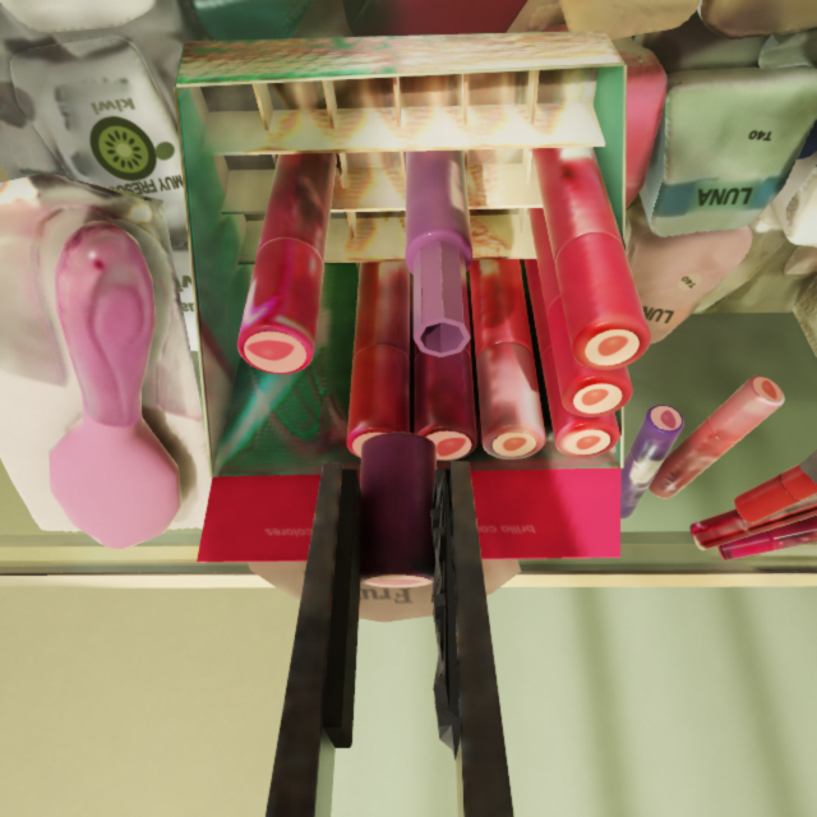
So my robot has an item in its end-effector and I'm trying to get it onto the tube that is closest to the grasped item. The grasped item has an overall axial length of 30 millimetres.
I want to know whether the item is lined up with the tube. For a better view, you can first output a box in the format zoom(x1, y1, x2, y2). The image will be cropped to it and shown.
zoom(130, 270, 570, 710)
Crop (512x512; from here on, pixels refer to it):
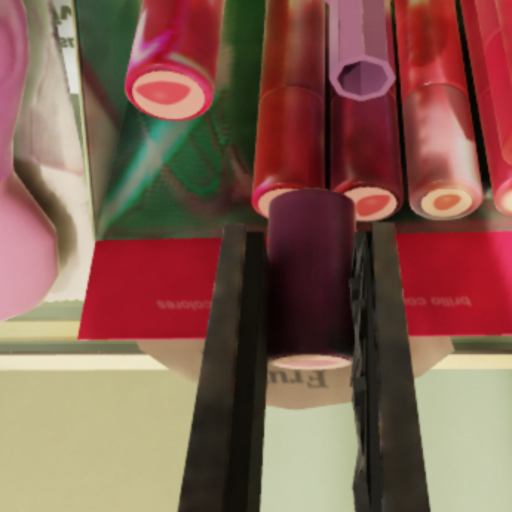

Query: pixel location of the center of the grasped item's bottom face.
(312, 204)

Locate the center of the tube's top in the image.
(362, 78)

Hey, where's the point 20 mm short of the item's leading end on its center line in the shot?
(311, 306)

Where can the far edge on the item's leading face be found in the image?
(313, 220)

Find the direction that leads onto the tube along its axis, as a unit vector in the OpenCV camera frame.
[0.00, -0.80, 0.60]

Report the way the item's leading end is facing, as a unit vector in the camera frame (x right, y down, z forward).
[0.00, -0.90, 0.43]

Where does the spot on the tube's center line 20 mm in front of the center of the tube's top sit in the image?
(365, 161)

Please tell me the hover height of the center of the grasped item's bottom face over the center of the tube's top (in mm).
19

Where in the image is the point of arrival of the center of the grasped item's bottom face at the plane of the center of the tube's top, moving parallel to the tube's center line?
(313, 129)

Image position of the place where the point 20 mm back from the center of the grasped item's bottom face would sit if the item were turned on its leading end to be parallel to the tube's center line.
(310, 297)

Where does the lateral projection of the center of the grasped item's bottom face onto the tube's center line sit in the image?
(365, 156)

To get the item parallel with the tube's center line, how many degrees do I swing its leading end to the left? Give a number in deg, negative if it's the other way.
0

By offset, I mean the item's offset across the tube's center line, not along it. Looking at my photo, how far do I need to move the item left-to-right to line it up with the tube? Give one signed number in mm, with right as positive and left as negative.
+10 mm

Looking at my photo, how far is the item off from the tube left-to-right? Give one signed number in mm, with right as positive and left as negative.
-10 mm

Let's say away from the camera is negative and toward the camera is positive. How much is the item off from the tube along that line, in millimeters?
-15 mm

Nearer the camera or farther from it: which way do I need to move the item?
Nearer the camera.

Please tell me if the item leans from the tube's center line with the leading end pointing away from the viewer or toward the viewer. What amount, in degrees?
12° toward

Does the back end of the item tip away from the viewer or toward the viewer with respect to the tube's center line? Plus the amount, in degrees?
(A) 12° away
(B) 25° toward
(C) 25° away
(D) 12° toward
A
